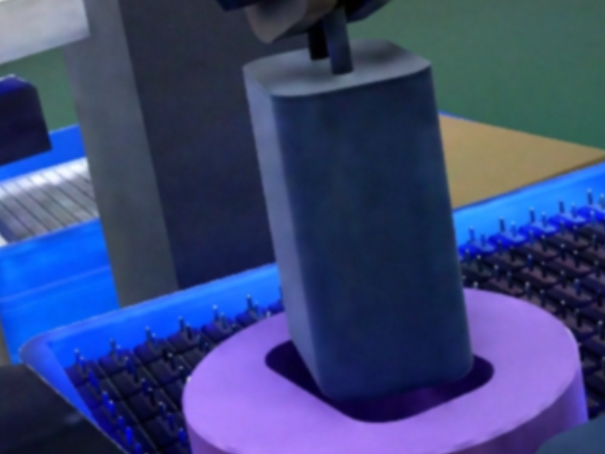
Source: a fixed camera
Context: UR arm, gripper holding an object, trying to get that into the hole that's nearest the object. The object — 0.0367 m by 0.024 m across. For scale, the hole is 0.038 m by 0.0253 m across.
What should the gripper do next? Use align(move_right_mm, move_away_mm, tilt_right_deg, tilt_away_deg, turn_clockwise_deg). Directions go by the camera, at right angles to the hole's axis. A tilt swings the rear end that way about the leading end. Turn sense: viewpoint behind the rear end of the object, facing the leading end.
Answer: align(-0.8, -2.6, -1, -2, -19)

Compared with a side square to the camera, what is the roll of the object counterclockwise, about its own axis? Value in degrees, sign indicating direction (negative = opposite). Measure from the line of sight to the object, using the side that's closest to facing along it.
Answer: 12

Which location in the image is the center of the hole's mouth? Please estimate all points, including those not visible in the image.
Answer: (374, 363)

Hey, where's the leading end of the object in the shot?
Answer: (377, 352)

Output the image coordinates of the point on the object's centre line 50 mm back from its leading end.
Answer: (329, 50)

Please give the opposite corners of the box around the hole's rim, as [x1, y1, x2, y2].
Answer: [264, 314, 493, 422]

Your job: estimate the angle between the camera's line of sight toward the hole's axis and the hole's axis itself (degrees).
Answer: 65°

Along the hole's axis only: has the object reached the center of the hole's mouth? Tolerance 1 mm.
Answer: yes

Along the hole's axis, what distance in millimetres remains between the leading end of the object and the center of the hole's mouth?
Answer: 0.7 mm

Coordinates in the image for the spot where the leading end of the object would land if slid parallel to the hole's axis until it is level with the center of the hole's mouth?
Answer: (377, 356)

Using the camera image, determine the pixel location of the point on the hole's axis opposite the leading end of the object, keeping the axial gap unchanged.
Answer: (373, 359)

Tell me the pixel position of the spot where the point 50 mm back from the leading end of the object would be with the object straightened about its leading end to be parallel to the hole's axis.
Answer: (324, 52)
